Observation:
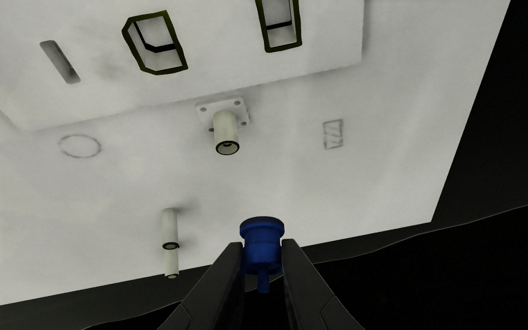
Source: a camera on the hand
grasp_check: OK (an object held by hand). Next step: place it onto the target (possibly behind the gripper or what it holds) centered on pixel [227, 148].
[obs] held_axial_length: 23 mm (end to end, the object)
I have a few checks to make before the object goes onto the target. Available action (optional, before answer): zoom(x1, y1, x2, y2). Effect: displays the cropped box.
zoom(130, 90, 370, 330)
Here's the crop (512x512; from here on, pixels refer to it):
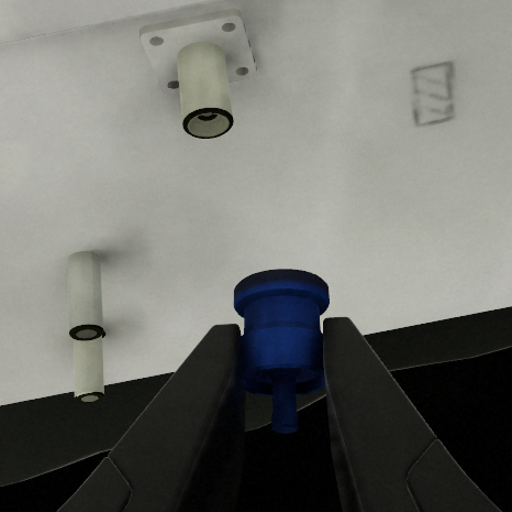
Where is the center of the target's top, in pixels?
[208, 125]
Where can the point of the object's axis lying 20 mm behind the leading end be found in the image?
[284, 413]
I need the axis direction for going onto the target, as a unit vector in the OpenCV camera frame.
[-0.14, -0.82, 0.55]
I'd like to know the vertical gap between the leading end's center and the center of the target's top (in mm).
30 mm
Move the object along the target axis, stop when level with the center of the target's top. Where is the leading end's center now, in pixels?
[256, 132]
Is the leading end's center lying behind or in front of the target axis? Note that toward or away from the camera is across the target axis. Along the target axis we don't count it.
behind
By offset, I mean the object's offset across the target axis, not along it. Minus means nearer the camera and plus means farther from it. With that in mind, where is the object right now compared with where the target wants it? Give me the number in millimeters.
+4 mm
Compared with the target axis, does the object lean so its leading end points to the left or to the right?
right
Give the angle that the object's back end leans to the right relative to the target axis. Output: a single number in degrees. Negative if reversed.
-6.9
